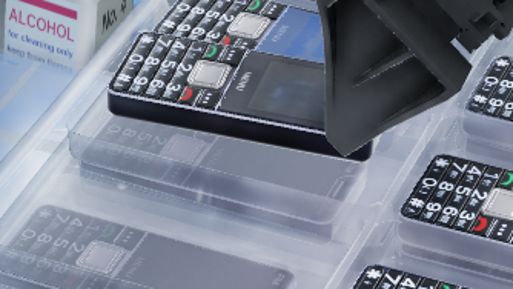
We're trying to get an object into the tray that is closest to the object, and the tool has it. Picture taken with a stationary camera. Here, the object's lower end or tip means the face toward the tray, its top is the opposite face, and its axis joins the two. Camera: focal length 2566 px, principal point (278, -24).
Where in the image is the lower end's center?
(251, 110)
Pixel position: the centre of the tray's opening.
(249, 117)
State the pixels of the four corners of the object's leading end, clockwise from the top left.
(142, 57), (394, 104), (367, 167), (106, 117)
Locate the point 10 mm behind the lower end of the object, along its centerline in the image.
(252, 91)
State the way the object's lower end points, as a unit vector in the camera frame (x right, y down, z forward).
[-0.04, 0.85, 0.52]
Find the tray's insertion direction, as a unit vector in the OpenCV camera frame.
[-0.03, 0.86, 0.51]
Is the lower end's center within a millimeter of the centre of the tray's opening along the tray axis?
no
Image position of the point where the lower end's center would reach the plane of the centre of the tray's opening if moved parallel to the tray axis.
(251, 117)
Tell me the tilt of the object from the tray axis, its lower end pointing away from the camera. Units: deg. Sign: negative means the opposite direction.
+1
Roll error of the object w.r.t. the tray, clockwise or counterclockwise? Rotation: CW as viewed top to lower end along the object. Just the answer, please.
counterclockwise
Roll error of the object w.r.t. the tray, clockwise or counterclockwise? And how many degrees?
counterclockwise, 6°
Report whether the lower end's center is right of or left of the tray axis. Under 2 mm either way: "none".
none
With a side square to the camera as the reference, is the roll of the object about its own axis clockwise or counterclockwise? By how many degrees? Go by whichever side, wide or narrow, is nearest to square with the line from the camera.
clockwise, 15°
